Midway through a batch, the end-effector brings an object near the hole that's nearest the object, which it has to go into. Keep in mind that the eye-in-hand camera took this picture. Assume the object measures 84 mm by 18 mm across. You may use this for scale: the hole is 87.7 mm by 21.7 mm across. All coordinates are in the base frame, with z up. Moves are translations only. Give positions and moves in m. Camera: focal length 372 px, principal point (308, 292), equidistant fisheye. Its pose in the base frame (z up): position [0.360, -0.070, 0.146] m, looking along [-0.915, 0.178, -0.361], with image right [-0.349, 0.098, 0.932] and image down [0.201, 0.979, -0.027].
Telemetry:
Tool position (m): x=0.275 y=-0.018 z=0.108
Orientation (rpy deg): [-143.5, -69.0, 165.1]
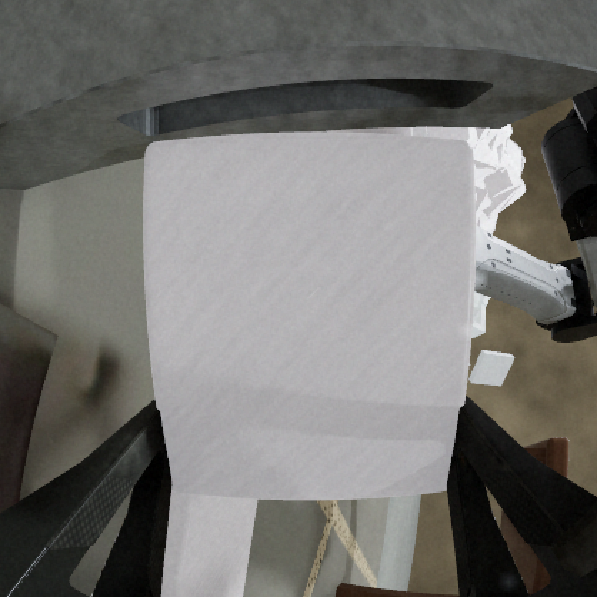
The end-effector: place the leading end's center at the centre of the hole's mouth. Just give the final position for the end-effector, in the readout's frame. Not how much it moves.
x=0.284 y=-0.026 z=0.112
